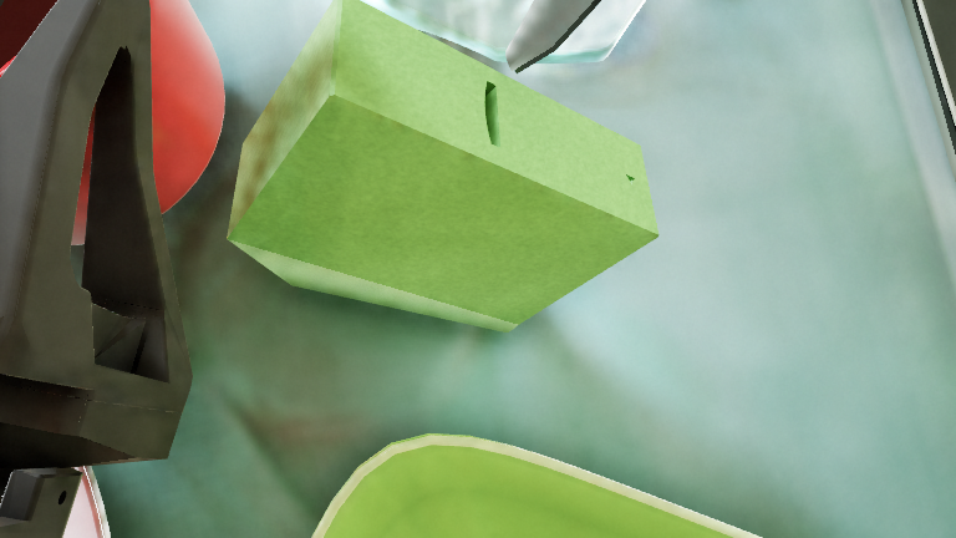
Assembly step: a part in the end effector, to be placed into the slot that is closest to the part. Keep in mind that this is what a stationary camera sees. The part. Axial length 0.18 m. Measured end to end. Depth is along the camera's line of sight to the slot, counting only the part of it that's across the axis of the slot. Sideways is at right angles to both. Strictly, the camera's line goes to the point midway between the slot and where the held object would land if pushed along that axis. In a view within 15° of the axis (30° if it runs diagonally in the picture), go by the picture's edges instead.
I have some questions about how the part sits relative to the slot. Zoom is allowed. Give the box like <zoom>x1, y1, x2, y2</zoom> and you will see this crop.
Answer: <zoom>340, 0, 540, 200</zoom>
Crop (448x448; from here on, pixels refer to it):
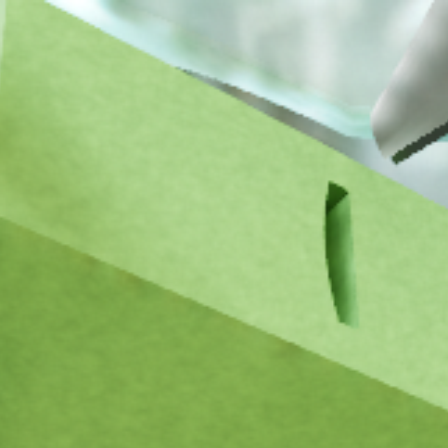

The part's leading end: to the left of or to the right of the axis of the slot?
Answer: Left

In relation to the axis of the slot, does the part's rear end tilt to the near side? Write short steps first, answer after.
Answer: If it were straight, the part would be seen about 59° from end-on
It's seen about 68° from end-on
Its rear end leans 68 - 59 = 9° to the far side, so its leading end points to the near side
Answer: No

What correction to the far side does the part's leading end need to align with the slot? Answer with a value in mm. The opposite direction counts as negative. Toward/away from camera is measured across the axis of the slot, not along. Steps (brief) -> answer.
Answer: Leading end at [380, 136], slot at [339, 251]
Gap along the axis ≈ 13.5 mm
Pushed straight in, it lands at [279, 243]
Its miss has a component of 37.4 px to the near side
Scale that way ≈ 7.02 px/mm
Offset = 37.4 / 7.02 = 5.3 mm
Answer: 5.3

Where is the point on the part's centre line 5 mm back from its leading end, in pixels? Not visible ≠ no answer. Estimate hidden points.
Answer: [423, 88]

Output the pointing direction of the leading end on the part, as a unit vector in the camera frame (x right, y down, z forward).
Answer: [-0.60, 0.55, 0.58]
